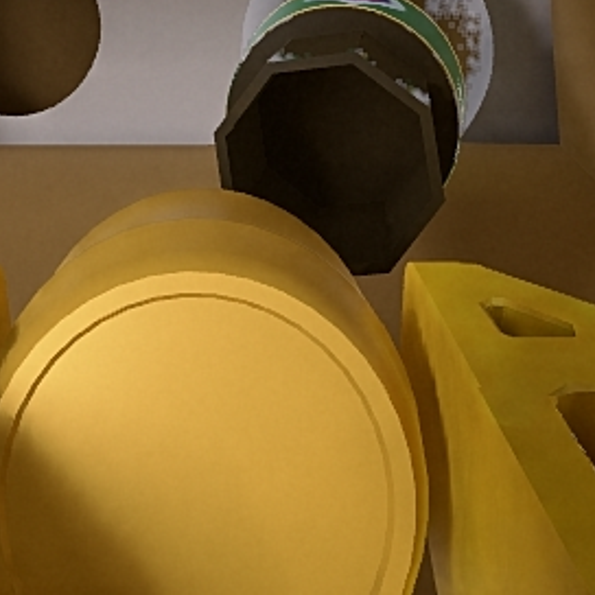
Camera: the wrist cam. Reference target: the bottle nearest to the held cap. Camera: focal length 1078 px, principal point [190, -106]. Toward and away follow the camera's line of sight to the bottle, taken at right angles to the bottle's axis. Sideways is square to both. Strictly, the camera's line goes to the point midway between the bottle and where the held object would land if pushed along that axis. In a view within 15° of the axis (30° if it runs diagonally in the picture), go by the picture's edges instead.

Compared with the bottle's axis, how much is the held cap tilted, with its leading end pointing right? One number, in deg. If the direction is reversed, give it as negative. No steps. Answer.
-6

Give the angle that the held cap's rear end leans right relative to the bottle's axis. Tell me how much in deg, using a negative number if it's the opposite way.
+6

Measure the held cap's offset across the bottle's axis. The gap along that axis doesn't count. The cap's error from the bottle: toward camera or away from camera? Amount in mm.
Away from camera, 17.4 mm.

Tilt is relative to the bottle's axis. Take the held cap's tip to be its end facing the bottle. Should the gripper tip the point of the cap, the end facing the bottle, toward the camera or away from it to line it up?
Toward the camera

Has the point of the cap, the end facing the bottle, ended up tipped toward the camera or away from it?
Away from it

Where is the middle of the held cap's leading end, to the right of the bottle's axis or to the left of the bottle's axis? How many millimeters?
left, 4.2 mm

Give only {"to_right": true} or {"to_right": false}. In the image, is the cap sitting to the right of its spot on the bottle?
{"to_right": false}
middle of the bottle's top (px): [326, 166]
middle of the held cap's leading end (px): [203, 363]
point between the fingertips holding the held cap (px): [198, 309]
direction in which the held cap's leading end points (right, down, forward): [0.03, 0.16, 0.99]

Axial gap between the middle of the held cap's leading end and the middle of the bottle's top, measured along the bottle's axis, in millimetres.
Unclear from nearly end-on: roughly 17 to 31 mm. A side view would help.
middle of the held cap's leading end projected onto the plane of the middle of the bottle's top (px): [240, 282]
